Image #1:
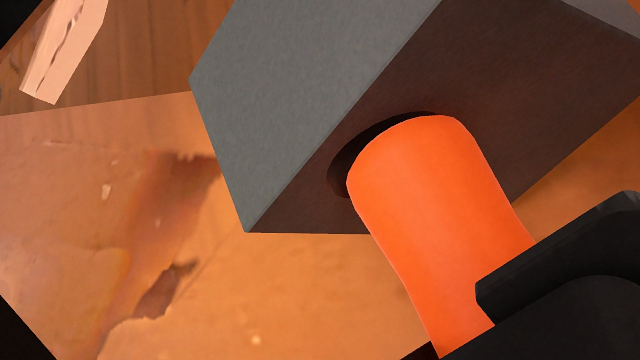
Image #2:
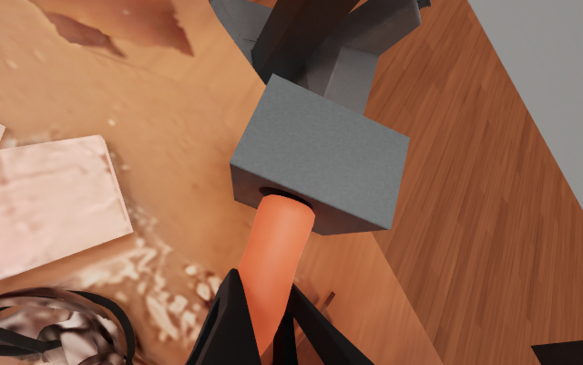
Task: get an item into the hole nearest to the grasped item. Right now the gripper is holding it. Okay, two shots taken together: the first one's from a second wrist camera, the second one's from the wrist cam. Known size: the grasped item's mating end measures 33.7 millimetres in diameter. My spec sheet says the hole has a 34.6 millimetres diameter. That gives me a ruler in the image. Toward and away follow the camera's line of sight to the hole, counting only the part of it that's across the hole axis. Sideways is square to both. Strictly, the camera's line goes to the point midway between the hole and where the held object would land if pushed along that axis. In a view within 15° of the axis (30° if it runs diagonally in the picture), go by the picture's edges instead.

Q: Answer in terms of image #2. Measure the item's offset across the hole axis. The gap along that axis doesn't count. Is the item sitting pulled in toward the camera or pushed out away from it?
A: Pushed out away from the camera, 2 mm.
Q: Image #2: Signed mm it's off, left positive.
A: -3 mm
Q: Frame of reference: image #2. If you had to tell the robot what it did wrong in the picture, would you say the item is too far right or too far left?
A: I'd say it's too far right.
